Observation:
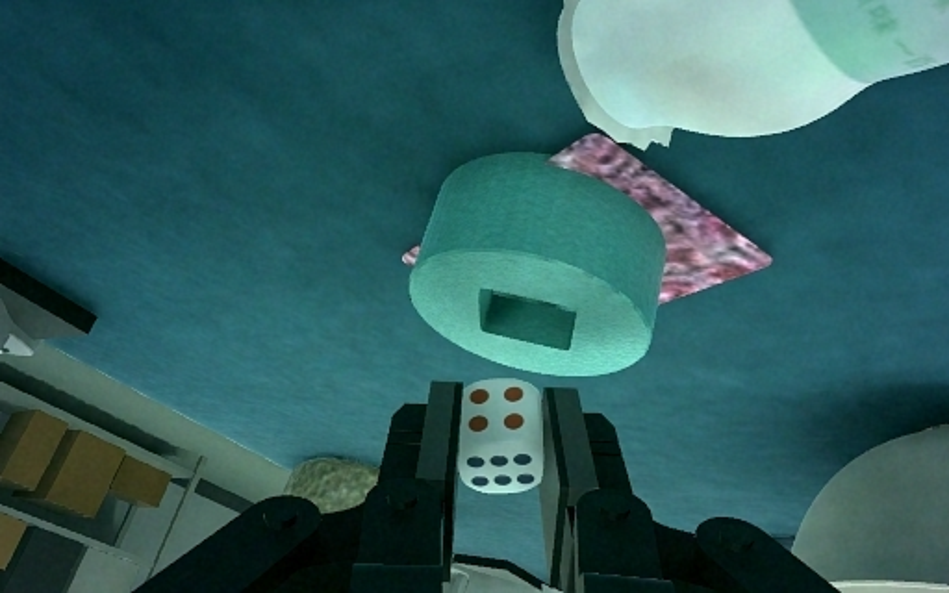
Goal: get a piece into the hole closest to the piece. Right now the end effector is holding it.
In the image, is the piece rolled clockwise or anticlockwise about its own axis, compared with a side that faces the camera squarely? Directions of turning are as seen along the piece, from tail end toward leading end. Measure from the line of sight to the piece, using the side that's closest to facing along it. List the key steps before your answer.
Across its leading end, its midline runs from (462, 404) to (542, 400)
Square to the camera, that would run from (462, 400) to (542, 404)
So it's rolled about 8° anticlockwise
Final answer: Anticlockwise
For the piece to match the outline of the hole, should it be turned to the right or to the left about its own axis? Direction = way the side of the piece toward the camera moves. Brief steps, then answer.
Across its leading end, its midline runs from (462, 404) to (542, 400)
Matched to the hole, that would run from (462, 400) to (542, 405)
So it's rolled about 9° to the left
Final answer: Right
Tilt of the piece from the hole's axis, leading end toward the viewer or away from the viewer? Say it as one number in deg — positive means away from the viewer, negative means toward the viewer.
+20
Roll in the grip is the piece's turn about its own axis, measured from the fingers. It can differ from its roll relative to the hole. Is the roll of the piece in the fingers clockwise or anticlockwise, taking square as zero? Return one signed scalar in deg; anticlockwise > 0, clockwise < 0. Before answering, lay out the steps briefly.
Across its leading end, its midline runs from (462, 404) to (542, 400)
Square in the fingers, that would run from (462, 400) to (542, 405)
So it's rolled about 10° anticlockwise
Final answer: +10
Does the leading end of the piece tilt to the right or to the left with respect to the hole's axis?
Left
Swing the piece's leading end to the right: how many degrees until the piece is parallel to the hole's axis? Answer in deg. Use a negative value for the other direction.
+10
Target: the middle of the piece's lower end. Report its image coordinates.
(502, 402)
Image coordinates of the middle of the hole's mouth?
(525, 320)
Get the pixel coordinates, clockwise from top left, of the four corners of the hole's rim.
(478, 286), (577, 308), (569, 351), (479, 331)
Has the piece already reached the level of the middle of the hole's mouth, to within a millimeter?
No
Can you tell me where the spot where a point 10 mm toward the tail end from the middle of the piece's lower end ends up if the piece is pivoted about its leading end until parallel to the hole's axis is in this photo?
(491, 445)
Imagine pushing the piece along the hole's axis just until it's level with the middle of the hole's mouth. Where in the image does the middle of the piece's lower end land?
(525, 315)
